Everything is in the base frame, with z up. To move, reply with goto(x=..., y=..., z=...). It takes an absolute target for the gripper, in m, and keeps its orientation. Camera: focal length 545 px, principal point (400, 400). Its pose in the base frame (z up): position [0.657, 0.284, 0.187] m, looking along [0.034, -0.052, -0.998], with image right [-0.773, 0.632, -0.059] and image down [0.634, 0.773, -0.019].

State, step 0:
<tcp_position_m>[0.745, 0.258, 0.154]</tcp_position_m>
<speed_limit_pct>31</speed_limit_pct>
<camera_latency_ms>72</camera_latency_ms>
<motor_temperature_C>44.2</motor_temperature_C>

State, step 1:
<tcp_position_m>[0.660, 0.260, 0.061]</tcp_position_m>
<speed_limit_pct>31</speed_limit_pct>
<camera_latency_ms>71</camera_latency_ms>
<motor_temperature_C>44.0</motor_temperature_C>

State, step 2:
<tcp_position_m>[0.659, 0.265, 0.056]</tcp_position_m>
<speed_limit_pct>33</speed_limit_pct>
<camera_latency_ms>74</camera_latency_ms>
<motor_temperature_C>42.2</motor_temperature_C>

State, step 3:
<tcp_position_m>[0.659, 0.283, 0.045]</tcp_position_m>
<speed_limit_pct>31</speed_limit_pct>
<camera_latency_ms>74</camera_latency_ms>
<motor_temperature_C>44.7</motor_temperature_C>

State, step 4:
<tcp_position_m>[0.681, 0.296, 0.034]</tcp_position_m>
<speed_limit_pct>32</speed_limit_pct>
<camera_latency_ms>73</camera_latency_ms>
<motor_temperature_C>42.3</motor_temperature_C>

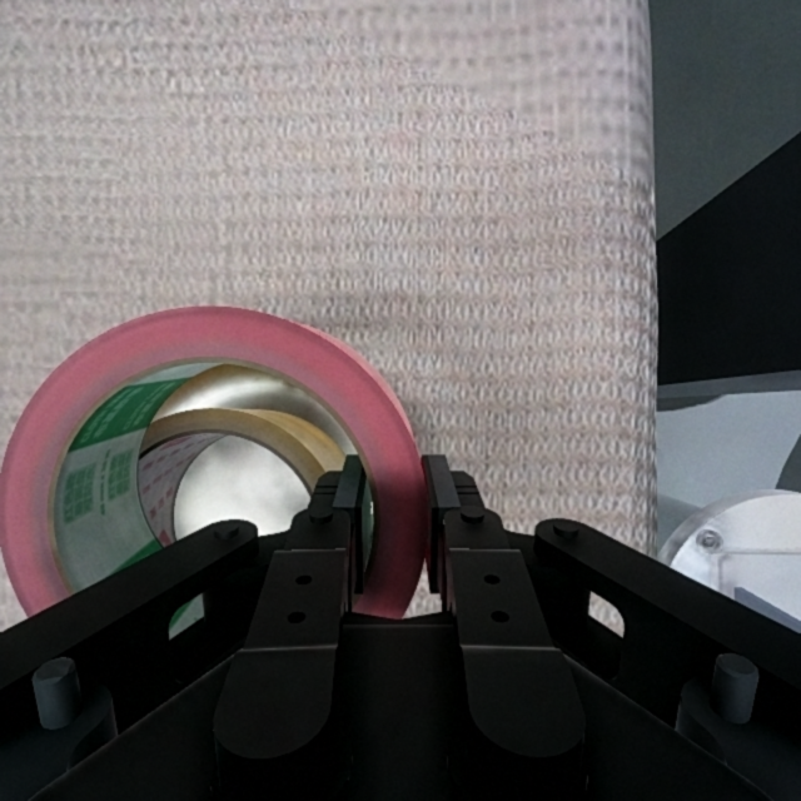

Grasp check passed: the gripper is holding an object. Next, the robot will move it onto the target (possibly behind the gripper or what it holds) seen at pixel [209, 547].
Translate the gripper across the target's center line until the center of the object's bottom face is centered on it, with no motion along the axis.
goto(x=0.711, y=0.302, z=0.034)
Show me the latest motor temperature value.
42.3 C
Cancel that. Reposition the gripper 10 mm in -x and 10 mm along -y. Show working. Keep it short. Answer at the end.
Now at [0.681, 0.296, 0.034]
Move by [-0.010, -0.010, 0.000]
x: 0.681 - 0.010 = 0.671
y: 0.296 - 0.010 = 0.286
z: 0.034 + 0.000 = 0.034
Final answer: goto(x=0.671, y=0.286, z=0.034)
